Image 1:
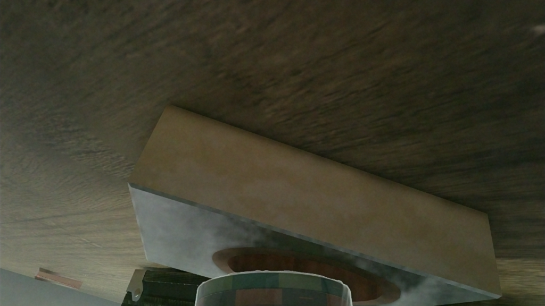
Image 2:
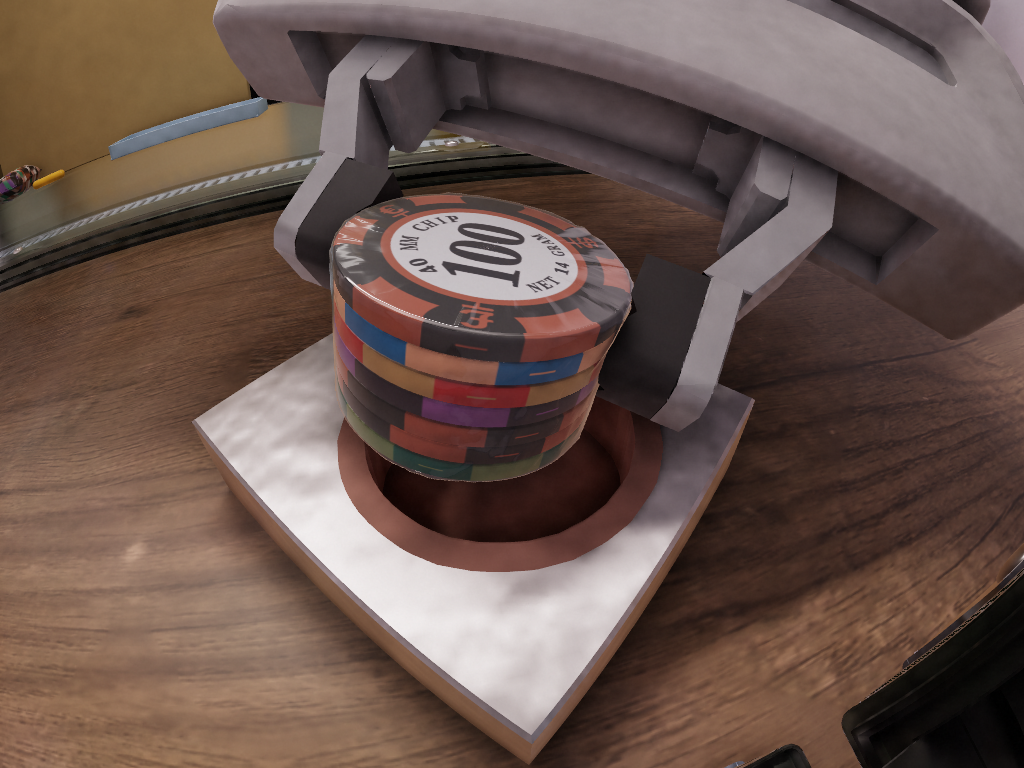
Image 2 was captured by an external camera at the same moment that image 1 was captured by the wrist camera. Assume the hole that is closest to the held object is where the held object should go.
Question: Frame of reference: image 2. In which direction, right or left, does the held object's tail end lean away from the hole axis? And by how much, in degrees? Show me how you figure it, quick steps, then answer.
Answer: Leading end at x=463, y=385
20 mm back along its center line: x=481, y=277
If it were straight, that would be at x=453, y=274
The difference has a component of 27.8 px right
At about 7.21 px/mm, that's 27.8 / 7.21 = 3.9 mm
Its tail end leans asin(3.9 / 20) = 11° that way, so its leading end points left
Answer: right, 11 degrees

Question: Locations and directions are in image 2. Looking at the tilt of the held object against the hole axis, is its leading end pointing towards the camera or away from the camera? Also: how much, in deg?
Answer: away, 2 degrees

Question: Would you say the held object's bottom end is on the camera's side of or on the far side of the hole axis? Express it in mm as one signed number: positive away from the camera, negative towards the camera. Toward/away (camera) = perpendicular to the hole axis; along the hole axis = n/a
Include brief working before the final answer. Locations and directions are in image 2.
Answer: Image 2: leading end at x=463, y=385, hole at x=499, y=426
Image 1: leading end at x=273, y=290, hole at x=301, y=280
Let g be the gap along the axis, d the offset away from image 2's camera, and s the offset to the right in image 2
s ≈ -5.4 mm
In image 2 it looks 6.9 mm out along the axis: 0.72 g + 0.7 d + 0.03 s = 6.9
In image 1 it looks 3.9 mm out along the axis: 0.98 g - 0.19 d - 0.09 s = 3.9
Solving: g = 4.5 mm, d = 5.4 mm
Answer: 5.4

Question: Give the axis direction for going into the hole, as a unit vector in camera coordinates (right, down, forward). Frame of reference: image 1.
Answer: [0.20, -0.82, 0.54]

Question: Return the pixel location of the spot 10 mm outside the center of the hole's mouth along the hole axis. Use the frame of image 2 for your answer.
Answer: x=497, y=377

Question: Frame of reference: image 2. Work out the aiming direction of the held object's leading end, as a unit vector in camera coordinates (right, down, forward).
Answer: [-0.18, 0.74, 0.64]

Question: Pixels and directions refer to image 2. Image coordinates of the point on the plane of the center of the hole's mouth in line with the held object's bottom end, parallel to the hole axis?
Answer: x=465, y=406

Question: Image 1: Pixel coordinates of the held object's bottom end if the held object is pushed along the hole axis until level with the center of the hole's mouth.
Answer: x=277, y=273

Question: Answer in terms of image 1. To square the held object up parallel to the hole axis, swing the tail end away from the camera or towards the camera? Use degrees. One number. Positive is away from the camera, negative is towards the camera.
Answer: 3

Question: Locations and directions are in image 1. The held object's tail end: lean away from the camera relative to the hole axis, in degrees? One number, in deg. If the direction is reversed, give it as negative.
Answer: -3

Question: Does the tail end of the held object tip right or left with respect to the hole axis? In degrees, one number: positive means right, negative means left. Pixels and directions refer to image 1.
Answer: 11

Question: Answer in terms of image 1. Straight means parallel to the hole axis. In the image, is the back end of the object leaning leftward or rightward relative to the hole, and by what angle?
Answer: Rightward, 11°
